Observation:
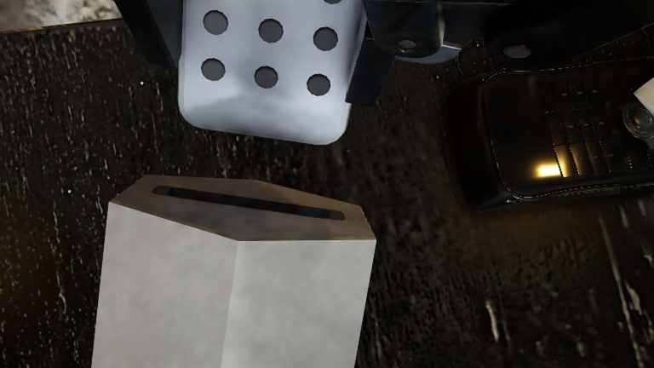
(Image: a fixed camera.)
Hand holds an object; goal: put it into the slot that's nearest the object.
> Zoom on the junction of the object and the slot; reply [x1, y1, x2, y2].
[130, 0, 430, 300]
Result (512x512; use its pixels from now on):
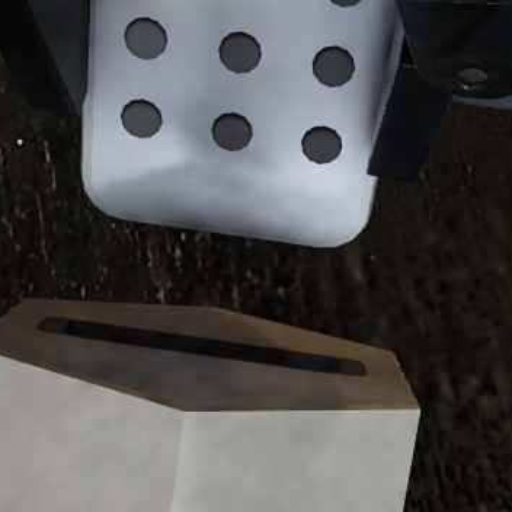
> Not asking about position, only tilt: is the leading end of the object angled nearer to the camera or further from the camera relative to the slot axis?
Further
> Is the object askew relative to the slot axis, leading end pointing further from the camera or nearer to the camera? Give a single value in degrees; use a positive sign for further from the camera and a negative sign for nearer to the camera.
24
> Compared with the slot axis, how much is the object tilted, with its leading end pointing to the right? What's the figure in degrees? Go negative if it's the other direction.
2
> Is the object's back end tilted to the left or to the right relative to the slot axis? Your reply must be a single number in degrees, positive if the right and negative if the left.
-2
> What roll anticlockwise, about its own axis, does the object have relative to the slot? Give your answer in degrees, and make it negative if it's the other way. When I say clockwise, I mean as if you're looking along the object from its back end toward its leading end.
-1
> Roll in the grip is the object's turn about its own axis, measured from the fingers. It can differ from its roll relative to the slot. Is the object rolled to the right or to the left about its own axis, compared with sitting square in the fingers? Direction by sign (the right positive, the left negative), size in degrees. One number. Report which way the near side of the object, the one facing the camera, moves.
4
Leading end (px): (225, 222)
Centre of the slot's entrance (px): (204, 346)
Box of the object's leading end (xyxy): [96, 191, 346, 255]
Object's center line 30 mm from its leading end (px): (243, 39)
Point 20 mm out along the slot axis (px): (222, 223)
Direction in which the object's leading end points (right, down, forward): [-0.14, 0.82, 0.56]
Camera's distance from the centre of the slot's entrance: 18.2 cm
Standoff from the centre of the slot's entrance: 20 mm
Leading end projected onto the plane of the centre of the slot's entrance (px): (207, 349)
